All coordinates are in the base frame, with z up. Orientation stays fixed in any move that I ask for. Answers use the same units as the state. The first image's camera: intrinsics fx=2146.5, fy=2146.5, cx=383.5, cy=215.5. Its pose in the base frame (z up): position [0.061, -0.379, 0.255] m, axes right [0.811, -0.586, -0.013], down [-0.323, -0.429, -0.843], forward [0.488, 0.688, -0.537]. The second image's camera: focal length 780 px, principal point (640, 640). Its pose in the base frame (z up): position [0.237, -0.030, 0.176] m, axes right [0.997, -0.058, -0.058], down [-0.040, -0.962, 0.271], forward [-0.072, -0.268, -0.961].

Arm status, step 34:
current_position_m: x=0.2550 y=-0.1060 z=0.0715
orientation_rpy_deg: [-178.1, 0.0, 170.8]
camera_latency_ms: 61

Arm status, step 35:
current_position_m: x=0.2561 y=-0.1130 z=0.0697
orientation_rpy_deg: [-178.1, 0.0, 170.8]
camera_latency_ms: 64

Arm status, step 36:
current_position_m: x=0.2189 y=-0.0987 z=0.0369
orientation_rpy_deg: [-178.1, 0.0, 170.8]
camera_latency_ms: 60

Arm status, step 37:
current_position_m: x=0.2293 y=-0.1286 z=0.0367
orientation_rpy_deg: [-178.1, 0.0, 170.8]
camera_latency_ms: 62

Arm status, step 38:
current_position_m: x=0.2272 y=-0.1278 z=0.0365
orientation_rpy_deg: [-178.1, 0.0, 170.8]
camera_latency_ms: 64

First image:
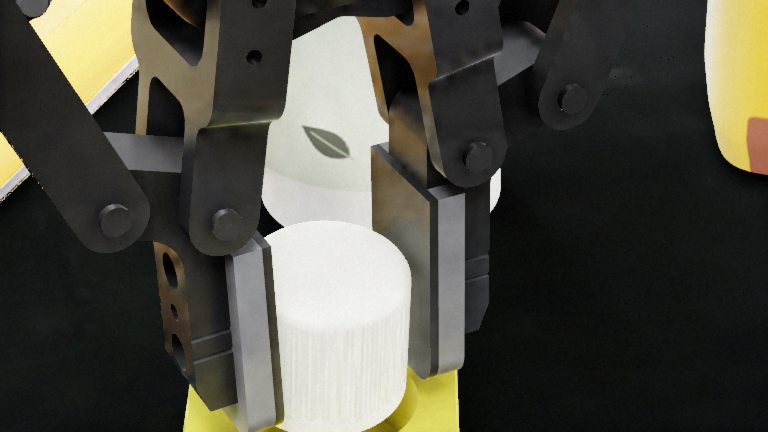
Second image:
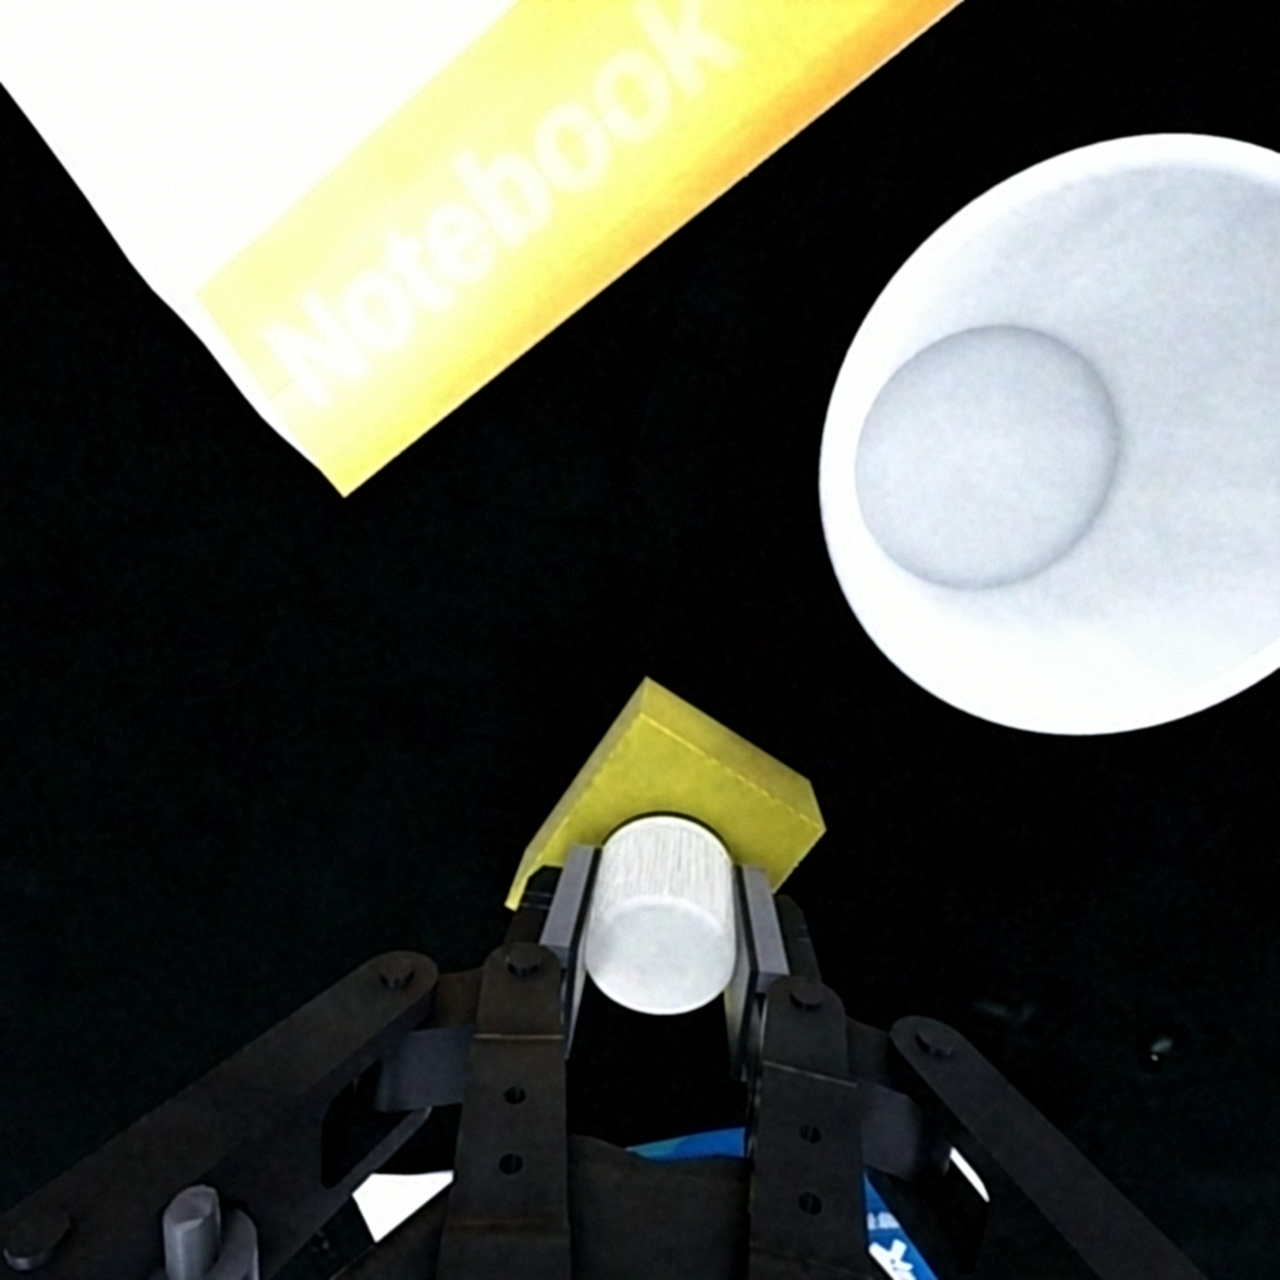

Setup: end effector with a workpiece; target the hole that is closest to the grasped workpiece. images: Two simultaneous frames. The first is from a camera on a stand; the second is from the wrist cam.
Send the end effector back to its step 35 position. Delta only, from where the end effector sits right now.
x=0.0289 y=0.0148 z=0.0332

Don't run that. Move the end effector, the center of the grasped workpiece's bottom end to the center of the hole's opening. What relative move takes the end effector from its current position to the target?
x=-0.0002 y=-0.0020 z=-0.0025
